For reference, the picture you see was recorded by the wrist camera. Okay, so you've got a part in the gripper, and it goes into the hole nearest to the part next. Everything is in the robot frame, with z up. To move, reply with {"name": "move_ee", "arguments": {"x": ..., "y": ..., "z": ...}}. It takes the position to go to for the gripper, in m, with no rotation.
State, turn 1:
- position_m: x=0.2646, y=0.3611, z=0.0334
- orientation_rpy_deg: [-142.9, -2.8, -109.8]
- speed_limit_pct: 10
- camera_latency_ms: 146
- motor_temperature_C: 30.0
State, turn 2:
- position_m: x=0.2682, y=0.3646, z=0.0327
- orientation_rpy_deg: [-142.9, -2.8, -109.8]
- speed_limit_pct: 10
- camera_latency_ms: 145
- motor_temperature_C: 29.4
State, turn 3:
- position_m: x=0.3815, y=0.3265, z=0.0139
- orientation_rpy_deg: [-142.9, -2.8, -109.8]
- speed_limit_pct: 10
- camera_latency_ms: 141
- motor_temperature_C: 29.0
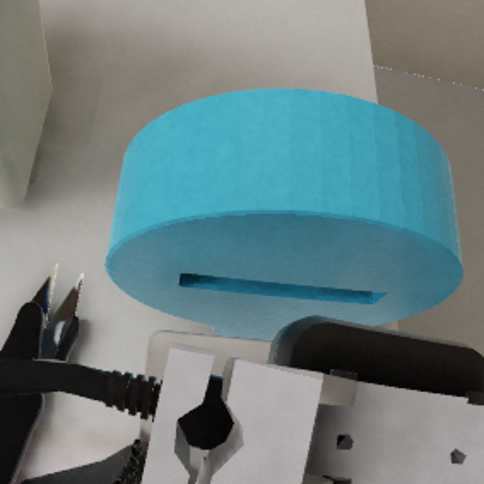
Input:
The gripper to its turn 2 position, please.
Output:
{"name": "move_ee", "arguments": {"x": 0.2682, "y": 0.3646, "z": 0.0327}}
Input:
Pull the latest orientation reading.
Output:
[-142.9, -2.8, -109.8]
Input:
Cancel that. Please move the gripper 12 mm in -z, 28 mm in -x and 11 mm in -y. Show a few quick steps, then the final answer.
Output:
Now at x=0.3815, y=0.3265, z=0.0139
Move by x=-0.0280, y=-0.0110, z=-0.0120
x: 0.3815 - 0.0280 = 0.3535
y: 0.3265 - 0.0110 = 0.3155
z: 0.0139 - 0.0120 = 0.0019
=> {"name": "move_ee", "arguments": {"x": 0.3535, "y": 0.3155, "z": 0.0019}}
